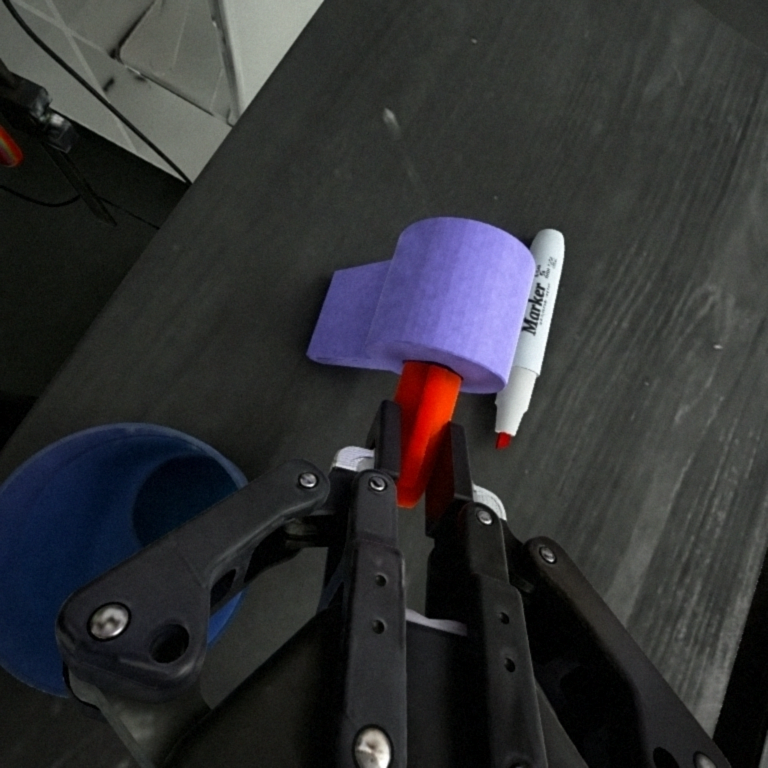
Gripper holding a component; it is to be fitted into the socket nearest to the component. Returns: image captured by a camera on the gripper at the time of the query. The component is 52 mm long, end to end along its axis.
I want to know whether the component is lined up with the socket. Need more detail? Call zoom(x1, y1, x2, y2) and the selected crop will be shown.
zoom(310, 330, 550, 570)
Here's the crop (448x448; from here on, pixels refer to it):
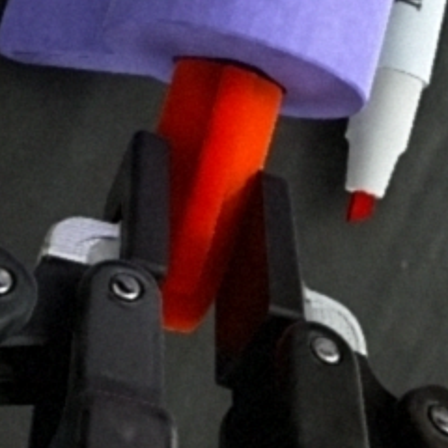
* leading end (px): [230, 76]
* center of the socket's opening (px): [229, 74]
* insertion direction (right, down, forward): [0.29, -0.94, 0.18]
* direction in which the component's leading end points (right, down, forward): [0.29, -0.93, 0.22]
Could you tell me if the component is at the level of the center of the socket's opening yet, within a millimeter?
yes
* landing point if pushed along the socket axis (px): [231, 73]
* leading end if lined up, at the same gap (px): [228, 77]
